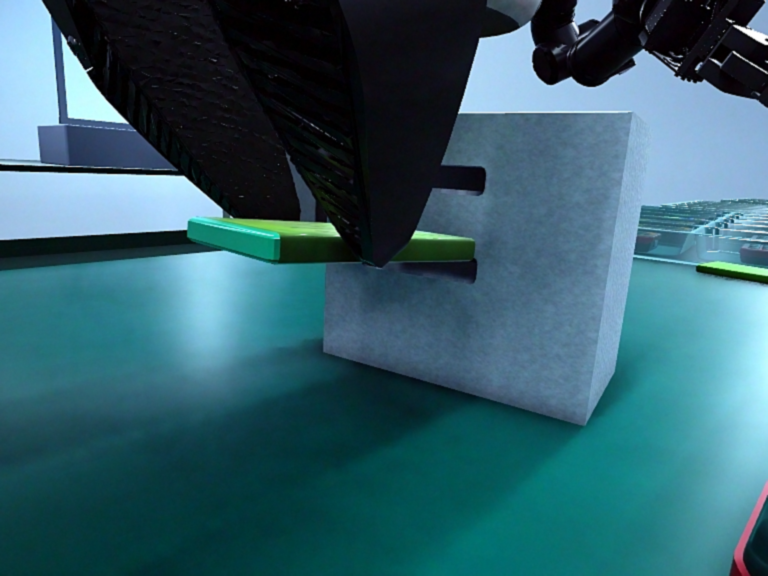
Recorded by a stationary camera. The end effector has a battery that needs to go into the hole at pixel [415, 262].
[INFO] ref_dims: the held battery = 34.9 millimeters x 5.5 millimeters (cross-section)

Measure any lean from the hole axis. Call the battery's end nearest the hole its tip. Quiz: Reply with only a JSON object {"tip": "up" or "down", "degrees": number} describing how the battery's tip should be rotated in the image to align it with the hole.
{"tip": "up", "degrees": 8.7}
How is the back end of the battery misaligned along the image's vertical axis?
Tilted up
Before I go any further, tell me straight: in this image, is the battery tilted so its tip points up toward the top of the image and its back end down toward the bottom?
No
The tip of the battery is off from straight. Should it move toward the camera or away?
away
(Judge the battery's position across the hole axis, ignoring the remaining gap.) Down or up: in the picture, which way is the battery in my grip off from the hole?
up
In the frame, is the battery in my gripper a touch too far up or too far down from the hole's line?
up
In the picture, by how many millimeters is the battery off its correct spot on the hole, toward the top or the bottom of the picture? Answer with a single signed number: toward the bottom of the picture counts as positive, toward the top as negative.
-5 mm
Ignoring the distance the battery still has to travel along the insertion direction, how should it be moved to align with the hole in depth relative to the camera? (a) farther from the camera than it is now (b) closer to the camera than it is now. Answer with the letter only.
a
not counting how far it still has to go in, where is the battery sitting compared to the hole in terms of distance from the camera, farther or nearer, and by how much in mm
nearer, 8 mm
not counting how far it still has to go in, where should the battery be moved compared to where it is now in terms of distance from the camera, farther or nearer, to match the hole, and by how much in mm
farther, 8 mm
